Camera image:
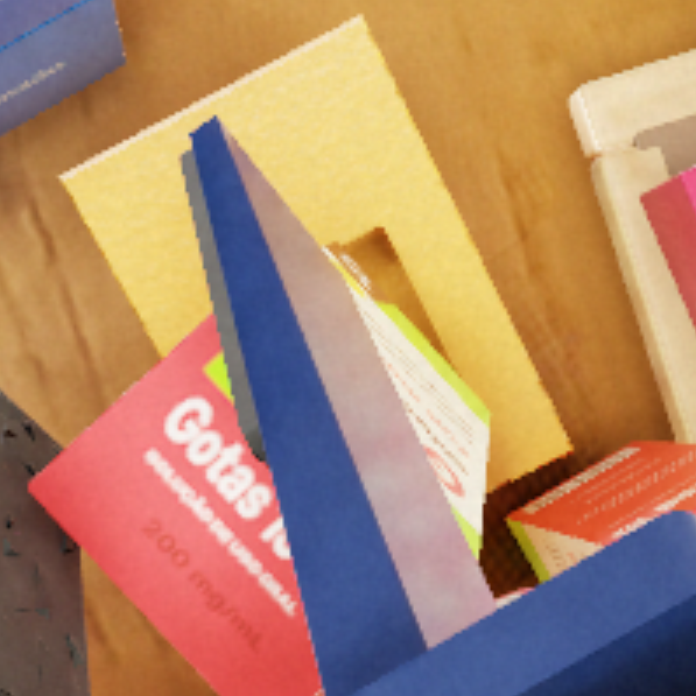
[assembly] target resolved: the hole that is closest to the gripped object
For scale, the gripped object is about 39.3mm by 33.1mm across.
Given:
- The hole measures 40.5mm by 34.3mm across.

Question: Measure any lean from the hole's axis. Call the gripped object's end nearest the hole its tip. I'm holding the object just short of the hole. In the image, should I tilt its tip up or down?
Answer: Up
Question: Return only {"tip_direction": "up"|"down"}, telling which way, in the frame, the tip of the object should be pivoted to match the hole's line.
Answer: {"tip_direction": "up"}
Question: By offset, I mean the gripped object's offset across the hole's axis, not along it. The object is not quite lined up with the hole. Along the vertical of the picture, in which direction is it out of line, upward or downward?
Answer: Downward
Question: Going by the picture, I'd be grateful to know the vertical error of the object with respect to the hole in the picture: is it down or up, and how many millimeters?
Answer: Down, 1 mm
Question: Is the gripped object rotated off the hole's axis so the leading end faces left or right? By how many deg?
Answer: Right, 6°
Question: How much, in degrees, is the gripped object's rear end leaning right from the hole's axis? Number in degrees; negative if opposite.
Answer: -6
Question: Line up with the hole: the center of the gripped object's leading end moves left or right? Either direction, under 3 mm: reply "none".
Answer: none
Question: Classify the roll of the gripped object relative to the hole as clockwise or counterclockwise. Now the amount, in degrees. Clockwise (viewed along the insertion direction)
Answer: Counterclockwise, 16°
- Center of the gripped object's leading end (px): (342, 390)
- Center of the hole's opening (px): (346, 373)
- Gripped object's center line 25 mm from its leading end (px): (323, 417)
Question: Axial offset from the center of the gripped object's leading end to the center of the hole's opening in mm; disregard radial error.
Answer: Can't tell exactly when looking along the axis: roughly 0 to 16 mm. A look from the side would settle it.
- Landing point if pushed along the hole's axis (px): (342, 381)
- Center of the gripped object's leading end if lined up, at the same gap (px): (346, 382)
